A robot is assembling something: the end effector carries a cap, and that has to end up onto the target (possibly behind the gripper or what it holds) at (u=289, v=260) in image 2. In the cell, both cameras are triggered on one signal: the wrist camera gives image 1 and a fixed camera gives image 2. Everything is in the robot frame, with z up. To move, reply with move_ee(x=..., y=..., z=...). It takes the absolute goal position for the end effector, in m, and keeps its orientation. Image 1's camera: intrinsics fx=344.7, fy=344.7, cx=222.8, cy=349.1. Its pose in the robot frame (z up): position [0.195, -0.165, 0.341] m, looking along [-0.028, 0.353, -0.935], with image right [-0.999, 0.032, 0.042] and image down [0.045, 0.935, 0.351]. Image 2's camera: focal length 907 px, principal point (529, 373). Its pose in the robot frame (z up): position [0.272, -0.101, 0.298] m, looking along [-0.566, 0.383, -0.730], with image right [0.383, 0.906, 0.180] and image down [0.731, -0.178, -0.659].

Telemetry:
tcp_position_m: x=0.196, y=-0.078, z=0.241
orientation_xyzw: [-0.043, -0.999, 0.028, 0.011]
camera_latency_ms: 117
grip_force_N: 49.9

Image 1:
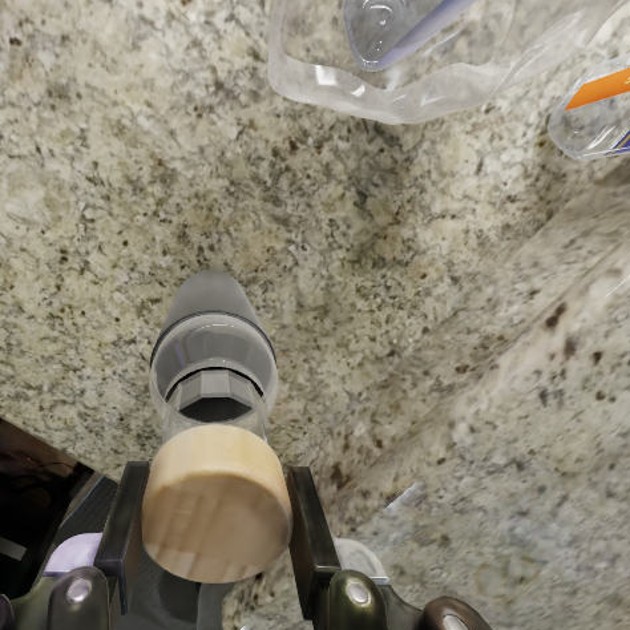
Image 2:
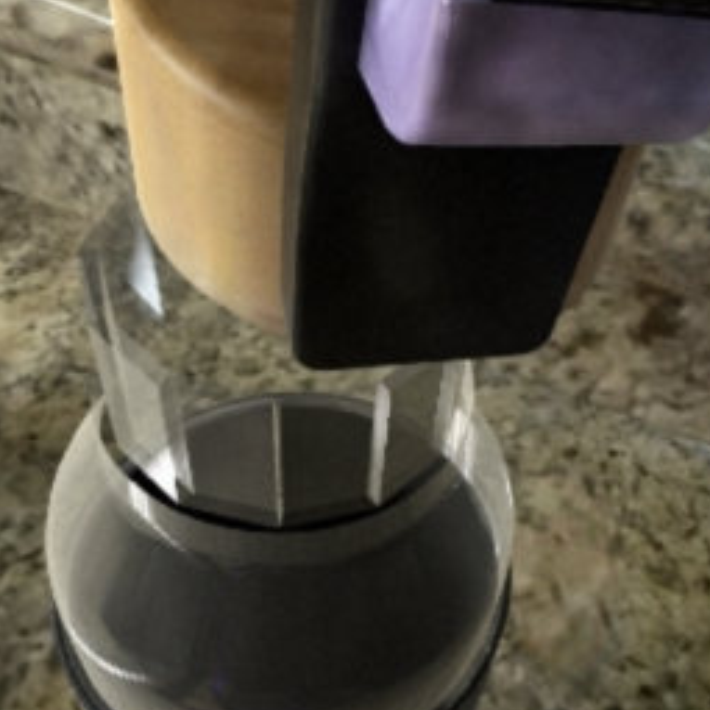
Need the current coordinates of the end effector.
x=0.196, y=-0.078, z=0.241
